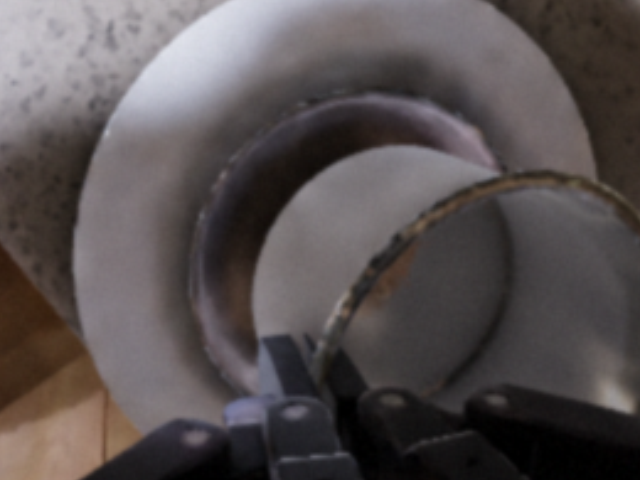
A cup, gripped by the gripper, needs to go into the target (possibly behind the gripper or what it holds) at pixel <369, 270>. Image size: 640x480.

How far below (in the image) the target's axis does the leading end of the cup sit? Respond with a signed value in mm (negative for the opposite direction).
-4
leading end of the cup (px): [389, 286]
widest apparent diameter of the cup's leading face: 278 px
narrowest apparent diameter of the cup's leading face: 241 px
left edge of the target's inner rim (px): [195, 276]
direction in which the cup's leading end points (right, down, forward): [-0.07, -0.18, 0.98]
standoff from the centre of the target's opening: 32 mm
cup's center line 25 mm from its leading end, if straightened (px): [419, 313]
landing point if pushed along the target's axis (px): [358, 259]
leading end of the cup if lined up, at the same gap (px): [401, 298]
